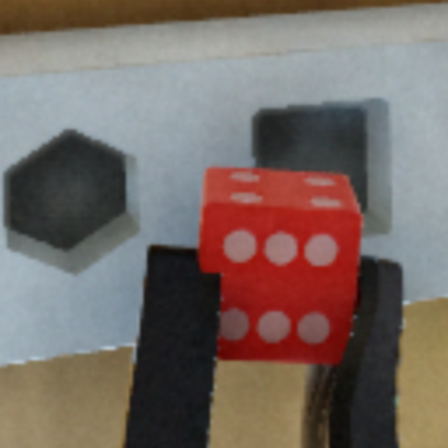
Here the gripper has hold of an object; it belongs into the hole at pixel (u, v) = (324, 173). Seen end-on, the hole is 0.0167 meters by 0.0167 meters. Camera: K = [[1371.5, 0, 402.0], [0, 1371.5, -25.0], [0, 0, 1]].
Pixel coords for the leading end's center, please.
[271, 238]

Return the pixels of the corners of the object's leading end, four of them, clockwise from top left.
[204, 163], [349, 172], [336, 311], [192, 304]

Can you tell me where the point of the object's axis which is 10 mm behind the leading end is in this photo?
[275, 270]

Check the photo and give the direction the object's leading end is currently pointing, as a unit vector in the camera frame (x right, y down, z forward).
[-0.13, -0.12, 0.98]

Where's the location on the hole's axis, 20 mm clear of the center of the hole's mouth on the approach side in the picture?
[382, 220]

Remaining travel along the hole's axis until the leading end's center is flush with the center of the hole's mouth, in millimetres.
16.3 mm

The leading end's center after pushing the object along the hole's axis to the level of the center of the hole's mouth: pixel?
[233, 197]

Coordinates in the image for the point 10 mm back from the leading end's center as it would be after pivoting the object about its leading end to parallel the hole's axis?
[298, 268]

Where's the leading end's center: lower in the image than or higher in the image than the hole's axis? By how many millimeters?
Lower, 1.8 mm

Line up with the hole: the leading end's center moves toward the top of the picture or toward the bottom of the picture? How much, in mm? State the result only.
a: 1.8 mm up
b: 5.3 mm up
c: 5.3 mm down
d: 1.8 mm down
a

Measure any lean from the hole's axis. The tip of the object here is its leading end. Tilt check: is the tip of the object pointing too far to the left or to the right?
right

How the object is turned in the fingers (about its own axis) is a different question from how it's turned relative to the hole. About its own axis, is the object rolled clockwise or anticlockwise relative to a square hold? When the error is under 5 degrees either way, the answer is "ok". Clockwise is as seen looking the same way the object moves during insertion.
ok

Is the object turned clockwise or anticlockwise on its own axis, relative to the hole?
Clockwise
